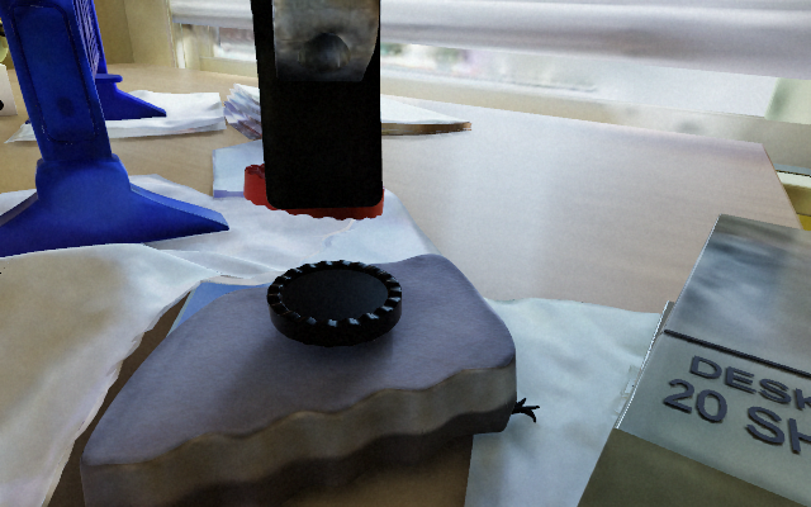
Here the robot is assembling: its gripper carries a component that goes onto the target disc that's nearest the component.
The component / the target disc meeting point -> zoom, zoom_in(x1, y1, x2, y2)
zoom_in(160, 90, 490, 420)
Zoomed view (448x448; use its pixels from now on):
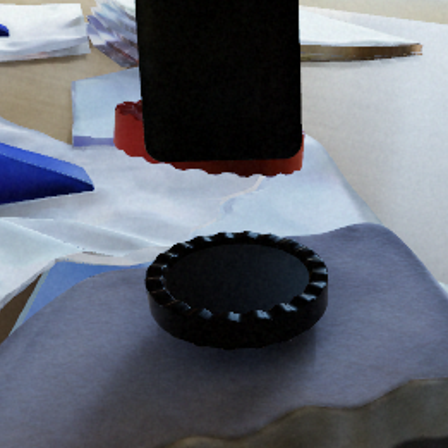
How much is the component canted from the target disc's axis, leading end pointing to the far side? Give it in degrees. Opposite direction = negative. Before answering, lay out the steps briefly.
Leading end at [210, 154]
10 mm back along its center line: [217, 94]
If it were straight, that would be at [208, 95]
The difference has a component of 2.5 px to the far side
At about 1.62 px/mm, that's 2.5 / 1.62 = 1.5 mm
Its top leans asin(1.5 / 10) = 9° that way, so its leading end points to the near side
Final answer: -9
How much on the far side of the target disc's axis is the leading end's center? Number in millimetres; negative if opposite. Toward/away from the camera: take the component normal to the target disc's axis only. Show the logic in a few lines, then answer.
Leading end at [210, 154], target disc at [237, 269]
Gap along the axis ≈ 19.0 mm
Pushed straight on, it lands at [213, 255]
Its miss has a component of 15.0 px to the far side
Scale that way ≈ 2.74 px/mm
Offset = 15.0 / 2.74 = 5.5 mm
Final answer: 5.5
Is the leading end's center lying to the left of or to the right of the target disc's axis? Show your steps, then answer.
Leading end at [210, 154], target disc at [237, 269]
Gap along the axis ≈ 19.0 mm
Pushed straight on, it lands at [213, 255]
Its miss has a component of 23.7 px left
Scale that way ≈ 5.75 px/mm
Offset = 23.7 / 5.75 = 4.1 mm
Final answer: left
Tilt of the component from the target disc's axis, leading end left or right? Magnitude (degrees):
left, 8 deg
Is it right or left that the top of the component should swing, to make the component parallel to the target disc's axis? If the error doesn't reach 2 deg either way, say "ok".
left
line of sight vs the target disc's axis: 61 deg
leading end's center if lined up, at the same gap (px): [236, 165]
